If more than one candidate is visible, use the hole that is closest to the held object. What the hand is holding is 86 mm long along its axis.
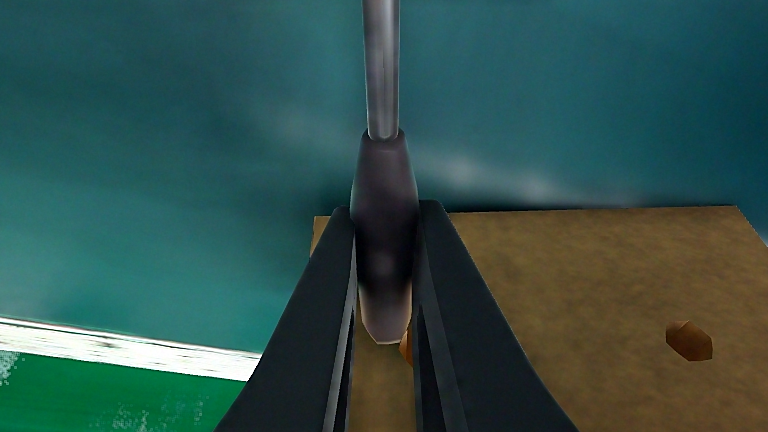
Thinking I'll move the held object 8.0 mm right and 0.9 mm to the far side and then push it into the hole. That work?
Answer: Yes. It's already straight, so go ahead.
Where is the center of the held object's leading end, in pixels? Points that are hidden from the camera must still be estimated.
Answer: (386, 327)
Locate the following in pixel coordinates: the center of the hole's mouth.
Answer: (421, 346)
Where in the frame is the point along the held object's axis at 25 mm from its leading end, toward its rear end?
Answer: (385, 262)
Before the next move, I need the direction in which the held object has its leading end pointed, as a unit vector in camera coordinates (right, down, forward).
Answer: [0.01, 0.65, 0.76]
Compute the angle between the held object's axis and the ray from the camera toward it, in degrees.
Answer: 26
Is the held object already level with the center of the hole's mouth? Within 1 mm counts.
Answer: No
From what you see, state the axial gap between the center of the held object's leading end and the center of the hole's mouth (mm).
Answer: 11.0
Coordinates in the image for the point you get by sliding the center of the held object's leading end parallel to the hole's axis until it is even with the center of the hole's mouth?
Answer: (387, 348)
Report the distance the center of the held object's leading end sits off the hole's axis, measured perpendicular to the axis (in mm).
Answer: 8.1
